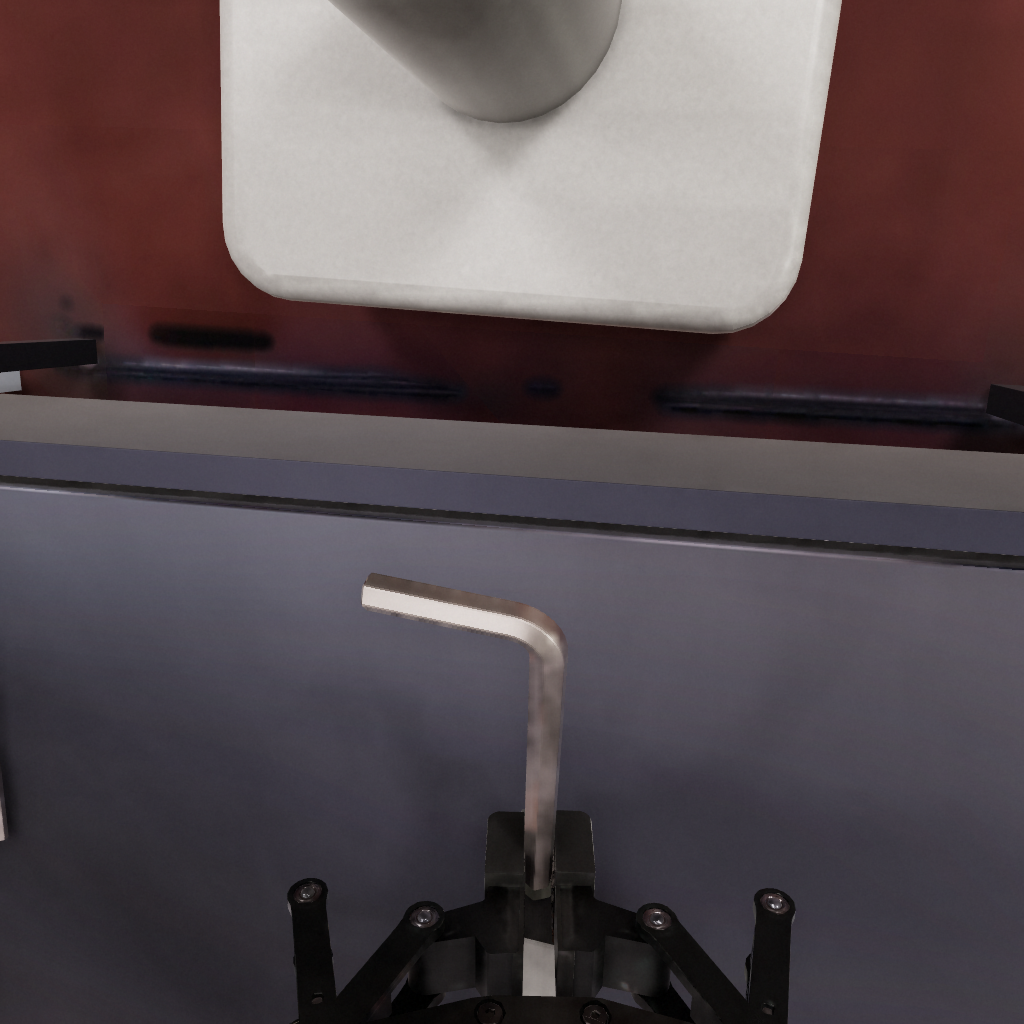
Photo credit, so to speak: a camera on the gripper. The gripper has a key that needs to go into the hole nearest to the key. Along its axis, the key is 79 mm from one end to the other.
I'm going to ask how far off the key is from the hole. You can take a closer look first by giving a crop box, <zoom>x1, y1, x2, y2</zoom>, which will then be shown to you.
<zoom>370, 650, 660, 940</zoom>
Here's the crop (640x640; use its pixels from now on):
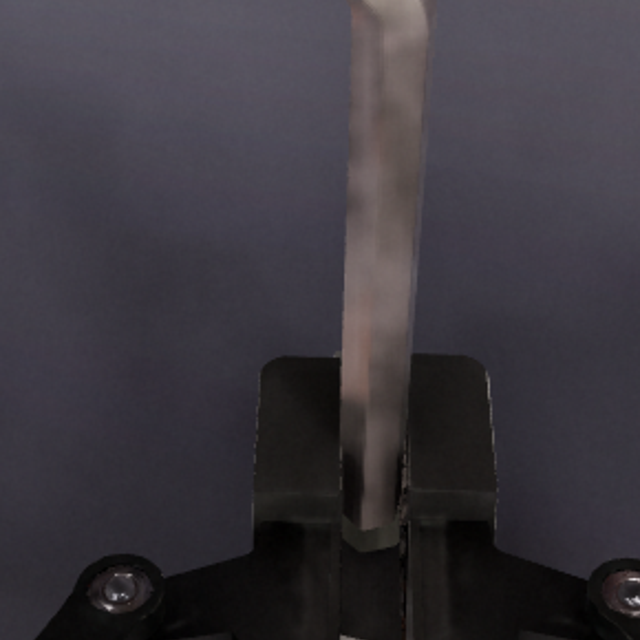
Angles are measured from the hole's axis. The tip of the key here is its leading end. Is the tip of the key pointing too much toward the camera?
No
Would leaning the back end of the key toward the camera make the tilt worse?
Yes
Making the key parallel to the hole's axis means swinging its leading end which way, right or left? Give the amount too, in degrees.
0.7 deg right
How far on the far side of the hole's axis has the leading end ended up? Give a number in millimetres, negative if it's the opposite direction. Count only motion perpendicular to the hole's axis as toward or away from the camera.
-5.3
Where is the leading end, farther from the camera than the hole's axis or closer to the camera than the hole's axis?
Closer
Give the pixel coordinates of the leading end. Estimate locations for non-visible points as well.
(369,501)
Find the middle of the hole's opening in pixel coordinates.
(369,522)
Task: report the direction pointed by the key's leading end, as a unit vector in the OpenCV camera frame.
[-0.01, 0.77, 0.64]
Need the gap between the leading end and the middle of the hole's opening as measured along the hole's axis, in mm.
9.2
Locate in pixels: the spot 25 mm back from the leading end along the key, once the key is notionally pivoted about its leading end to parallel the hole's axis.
(375,301)
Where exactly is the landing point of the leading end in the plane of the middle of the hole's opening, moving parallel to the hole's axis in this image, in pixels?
(367,568)
